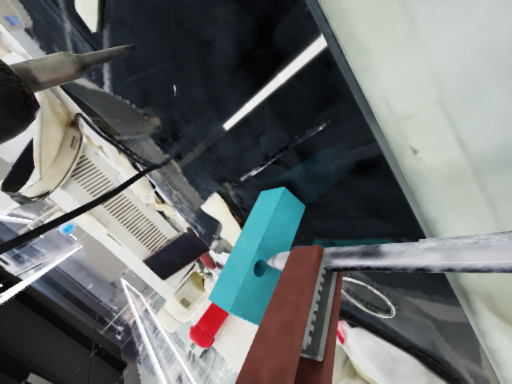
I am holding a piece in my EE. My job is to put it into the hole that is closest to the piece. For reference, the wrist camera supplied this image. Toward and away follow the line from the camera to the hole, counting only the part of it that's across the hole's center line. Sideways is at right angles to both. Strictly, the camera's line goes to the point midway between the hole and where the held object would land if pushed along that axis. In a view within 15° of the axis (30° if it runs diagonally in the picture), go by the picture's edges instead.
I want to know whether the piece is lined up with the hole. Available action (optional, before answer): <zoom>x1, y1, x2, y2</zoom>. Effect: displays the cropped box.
<zoom>230, 210, 330, 310</zoom>
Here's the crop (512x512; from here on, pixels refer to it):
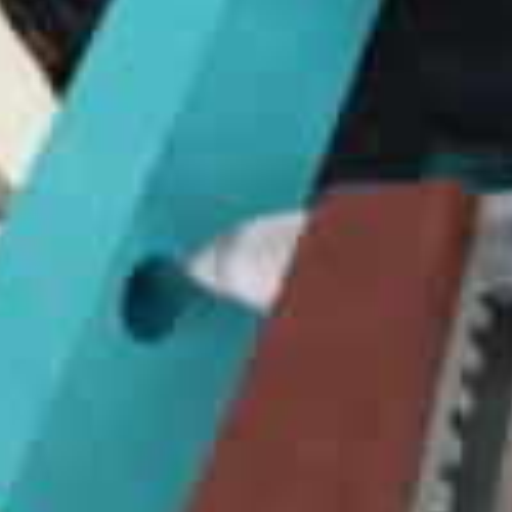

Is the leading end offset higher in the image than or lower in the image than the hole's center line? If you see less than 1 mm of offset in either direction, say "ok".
higher

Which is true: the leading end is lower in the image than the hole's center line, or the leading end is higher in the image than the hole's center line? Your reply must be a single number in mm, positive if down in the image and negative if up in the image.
-4.9

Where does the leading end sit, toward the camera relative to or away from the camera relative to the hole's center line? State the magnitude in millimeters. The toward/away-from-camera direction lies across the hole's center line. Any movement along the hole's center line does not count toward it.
2.6 mm away

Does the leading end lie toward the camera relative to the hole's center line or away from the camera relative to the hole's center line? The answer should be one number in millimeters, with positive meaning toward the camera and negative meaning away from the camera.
-2.6

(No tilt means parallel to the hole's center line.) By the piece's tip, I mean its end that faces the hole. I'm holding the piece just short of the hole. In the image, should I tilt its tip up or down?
Up

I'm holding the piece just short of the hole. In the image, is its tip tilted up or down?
Down
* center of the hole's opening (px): (153,298)
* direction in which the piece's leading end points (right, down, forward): [-0.58, 0.28, 0.77]
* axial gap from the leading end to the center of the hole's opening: 2.7 mm
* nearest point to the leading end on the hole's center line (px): (166,301)
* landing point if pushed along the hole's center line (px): (176,263)
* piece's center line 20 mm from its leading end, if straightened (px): (296,289)
